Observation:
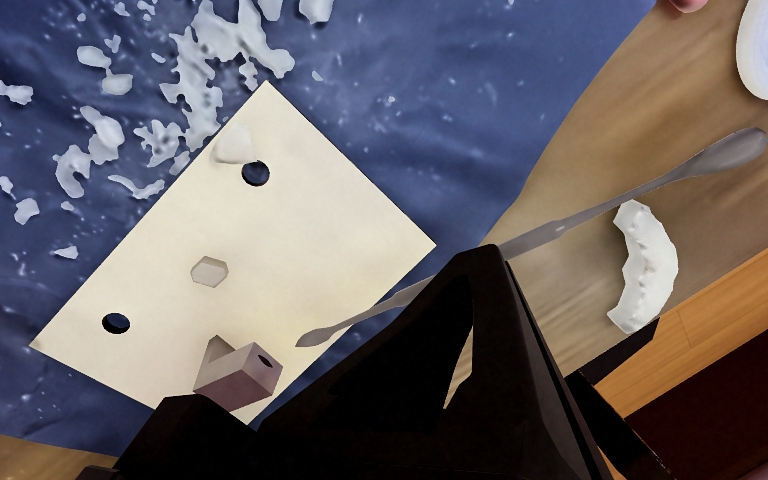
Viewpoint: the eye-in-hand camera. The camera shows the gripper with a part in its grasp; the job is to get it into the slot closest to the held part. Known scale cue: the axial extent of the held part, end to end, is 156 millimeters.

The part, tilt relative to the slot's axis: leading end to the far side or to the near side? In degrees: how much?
1 deg to the far side
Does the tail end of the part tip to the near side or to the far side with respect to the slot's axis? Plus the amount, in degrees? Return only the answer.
1 deg to the near side
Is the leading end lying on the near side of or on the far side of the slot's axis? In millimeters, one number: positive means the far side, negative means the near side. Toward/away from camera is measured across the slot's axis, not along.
9
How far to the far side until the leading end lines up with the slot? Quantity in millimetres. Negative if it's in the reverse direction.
-9
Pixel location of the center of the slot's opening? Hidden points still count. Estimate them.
(265, 361)
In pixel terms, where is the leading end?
(295, 346)
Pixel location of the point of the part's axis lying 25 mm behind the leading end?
(343, 324)
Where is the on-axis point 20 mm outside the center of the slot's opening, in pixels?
(303, 344)
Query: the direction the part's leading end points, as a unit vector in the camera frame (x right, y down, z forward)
[-0.80, 0.43, 0.41]
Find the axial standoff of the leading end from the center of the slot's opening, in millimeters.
8
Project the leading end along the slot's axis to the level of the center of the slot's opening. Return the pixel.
(280, 353)
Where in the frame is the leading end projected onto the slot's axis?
(280, 354)
